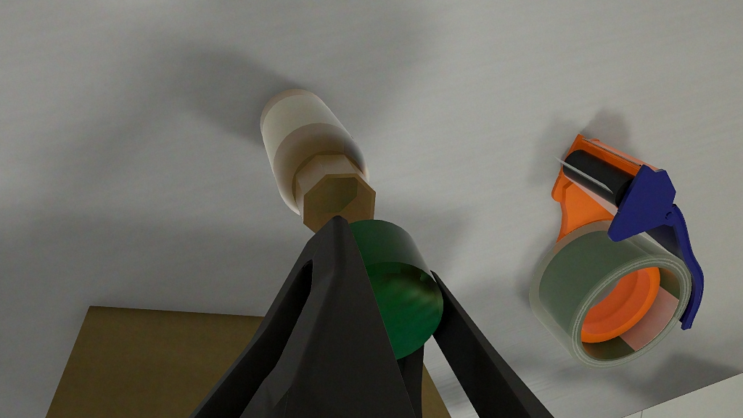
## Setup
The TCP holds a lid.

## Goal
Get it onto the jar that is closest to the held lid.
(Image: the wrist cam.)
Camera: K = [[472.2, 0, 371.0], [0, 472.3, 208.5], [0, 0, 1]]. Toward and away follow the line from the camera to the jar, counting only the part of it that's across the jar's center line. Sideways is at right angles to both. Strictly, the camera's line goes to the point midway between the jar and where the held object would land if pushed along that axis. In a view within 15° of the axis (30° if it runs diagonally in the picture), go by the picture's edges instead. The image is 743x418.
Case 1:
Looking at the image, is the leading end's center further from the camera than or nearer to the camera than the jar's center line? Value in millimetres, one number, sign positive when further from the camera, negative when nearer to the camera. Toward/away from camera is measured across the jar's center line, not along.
4.5

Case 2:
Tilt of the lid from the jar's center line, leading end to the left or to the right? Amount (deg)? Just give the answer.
4.7 degrees right

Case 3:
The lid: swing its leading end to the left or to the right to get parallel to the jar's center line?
Left

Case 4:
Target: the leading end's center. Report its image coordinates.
(368, 267)

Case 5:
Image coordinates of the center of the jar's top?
(339, 208)

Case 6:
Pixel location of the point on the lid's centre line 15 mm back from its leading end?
(378, 299)

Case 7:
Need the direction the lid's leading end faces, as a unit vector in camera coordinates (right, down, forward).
[-0.19, -0.45, 0.87]

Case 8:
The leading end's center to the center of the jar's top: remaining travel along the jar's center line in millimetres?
31.2 mm

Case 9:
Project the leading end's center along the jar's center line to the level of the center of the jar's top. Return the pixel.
(344, 218)
